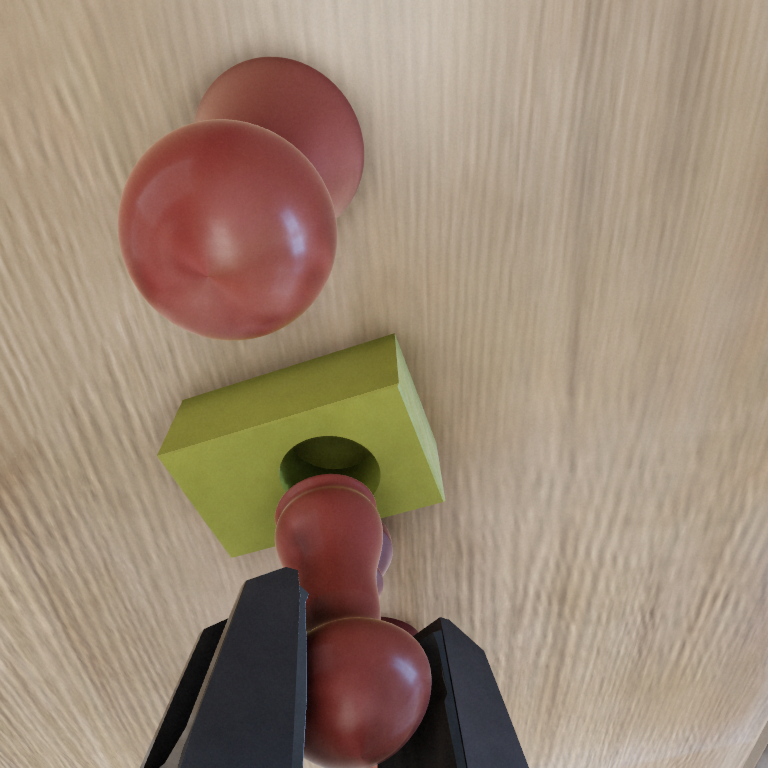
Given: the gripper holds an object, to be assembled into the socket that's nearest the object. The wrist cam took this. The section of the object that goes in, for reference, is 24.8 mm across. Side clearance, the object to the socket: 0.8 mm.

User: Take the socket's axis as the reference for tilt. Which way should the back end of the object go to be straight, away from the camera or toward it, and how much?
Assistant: Away from the camera, 5 degrees.

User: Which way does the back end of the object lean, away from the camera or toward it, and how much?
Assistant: Toward the camera, 5 degrees.

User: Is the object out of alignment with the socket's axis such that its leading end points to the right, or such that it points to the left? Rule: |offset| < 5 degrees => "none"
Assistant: left

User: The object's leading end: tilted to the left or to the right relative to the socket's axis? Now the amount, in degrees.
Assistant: left, 8 degrees
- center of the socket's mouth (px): (330, 475)
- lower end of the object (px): (326, 512)
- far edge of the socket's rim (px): (327, 512)
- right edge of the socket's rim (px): (380, 479)
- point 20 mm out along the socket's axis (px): (325, 533)
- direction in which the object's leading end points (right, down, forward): [-0.18, -0.47, 0.86]
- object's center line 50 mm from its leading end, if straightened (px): (309, 725)
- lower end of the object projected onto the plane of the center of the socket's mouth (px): (329, 475)
